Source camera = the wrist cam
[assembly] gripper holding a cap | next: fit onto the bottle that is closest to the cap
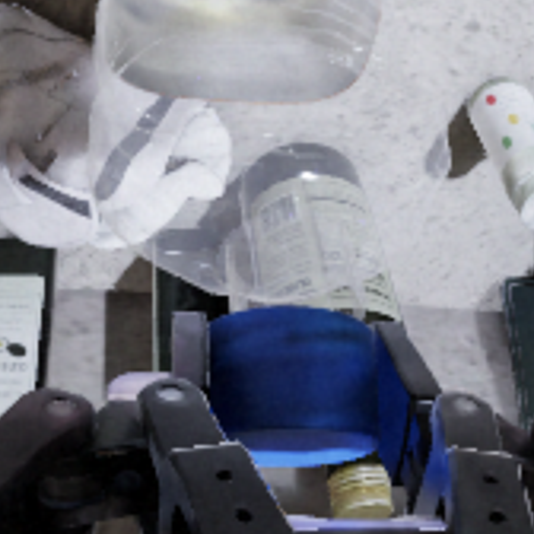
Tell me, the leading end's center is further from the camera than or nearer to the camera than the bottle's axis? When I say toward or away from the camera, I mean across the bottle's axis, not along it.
nearer

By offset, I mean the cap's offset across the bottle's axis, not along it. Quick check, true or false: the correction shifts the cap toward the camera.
False

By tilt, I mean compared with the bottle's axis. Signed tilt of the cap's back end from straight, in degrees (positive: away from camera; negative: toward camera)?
+14°

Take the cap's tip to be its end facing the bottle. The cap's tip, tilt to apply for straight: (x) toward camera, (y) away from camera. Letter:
y
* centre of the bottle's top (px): (299, 317)
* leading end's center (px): (284, 338)
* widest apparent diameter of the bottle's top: 136 px
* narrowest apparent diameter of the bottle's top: 80 px
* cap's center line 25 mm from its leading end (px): (285, 444)
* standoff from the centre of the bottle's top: 17.1 mm
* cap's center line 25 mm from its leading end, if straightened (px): (297, 434)
